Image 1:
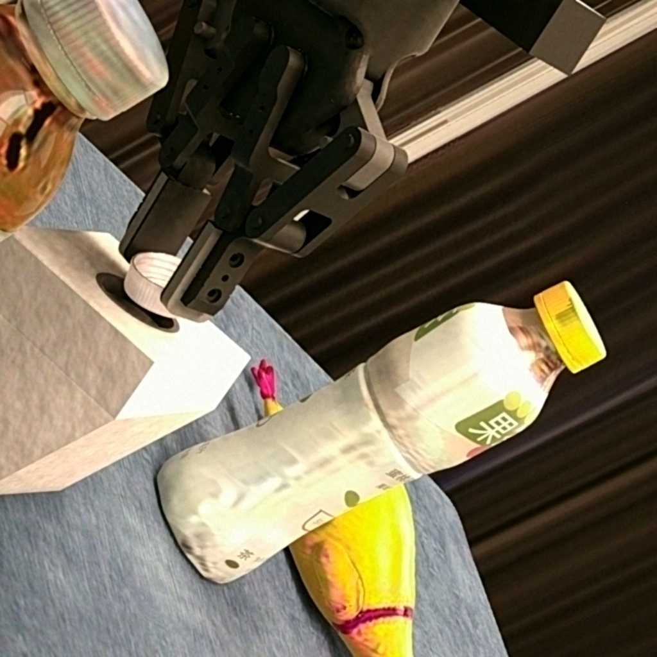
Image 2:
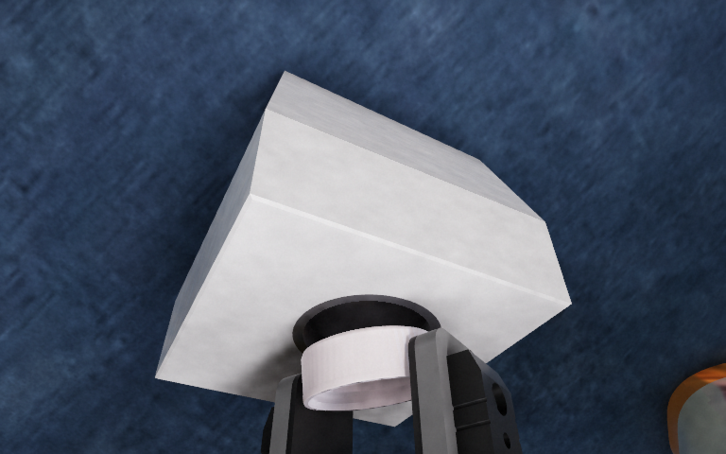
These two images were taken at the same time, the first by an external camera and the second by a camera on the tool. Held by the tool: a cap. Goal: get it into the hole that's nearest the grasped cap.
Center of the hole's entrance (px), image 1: (138,302)
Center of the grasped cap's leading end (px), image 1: (162,298)
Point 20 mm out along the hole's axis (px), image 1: (166,261)
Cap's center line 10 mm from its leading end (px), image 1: (171,276)
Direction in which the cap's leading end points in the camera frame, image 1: [-0.36, 0.85, 0.39]
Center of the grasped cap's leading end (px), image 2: (367,346)
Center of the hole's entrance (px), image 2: (367,337)
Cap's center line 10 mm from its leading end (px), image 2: (373,389)
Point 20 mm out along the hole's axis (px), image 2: (368,413)
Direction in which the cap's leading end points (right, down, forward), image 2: [-0.14, -0.87, 0.48]
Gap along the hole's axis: 0.0066 m
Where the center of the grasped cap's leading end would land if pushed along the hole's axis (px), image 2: (367,322)
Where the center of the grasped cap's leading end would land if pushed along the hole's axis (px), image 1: (153,312)

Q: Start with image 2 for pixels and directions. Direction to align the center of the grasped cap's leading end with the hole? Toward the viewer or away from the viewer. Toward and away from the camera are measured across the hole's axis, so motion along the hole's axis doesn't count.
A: Away

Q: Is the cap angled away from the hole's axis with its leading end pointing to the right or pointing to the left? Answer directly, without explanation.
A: Left

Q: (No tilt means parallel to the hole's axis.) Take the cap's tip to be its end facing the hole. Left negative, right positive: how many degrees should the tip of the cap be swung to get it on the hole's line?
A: 7°

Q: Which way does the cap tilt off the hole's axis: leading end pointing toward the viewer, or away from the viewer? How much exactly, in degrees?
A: 13° toward
